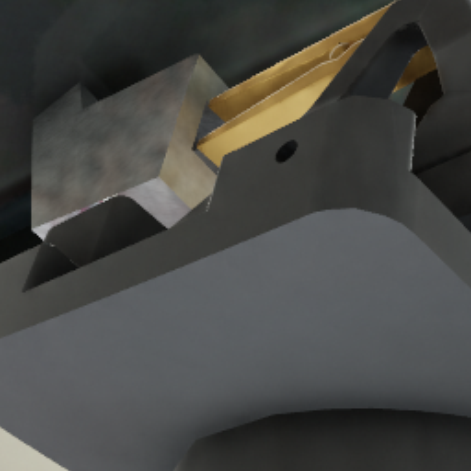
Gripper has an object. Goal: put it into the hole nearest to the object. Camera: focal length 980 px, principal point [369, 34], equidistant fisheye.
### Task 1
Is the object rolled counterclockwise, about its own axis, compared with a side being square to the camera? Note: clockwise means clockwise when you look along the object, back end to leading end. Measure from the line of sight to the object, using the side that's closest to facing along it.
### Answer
yes
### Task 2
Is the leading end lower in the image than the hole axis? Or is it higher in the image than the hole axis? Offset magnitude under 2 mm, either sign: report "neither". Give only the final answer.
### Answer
neither
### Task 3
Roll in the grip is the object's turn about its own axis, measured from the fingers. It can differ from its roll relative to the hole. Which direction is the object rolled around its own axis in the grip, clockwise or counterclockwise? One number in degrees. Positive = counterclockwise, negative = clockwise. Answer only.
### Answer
2
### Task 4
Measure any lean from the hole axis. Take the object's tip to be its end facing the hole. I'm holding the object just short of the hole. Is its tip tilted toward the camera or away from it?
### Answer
Away from the camera.
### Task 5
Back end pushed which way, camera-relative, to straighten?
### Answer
Away from the camera.
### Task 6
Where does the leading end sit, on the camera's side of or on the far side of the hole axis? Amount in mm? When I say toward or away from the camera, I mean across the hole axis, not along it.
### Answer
0.6 mm to the camera's side
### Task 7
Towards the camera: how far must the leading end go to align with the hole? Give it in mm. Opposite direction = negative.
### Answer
-0.6
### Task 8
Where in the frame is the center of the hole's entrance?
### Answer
[214, 141]
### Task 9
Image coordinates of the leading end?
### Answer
[219, 137]
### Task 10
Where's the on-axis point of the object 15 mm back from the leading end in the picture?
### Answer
[270, 110]
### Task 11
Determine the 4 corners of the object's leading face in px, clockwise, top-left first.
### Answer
[210, 99], [240, 128], [229, 176], [196, 147]
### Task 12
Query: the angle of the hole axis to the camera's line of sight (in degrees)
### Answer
57
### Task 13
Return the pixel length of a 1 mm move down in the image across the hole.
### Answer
4.5
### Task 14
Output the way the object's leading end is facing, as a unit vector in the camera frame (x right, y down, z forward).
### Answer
[-0.80, 0.43, 0.42]
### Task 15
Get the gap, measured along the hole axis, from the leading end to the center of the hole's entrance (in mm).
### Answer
1.8
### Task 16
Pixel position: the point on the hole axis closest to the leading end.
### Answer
[221, 138]
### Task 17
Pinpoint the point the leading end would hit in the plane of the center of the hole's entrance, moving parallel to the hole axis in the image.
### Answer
[213, 140]
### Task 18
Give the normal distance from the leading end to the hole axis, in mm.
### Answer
0.7
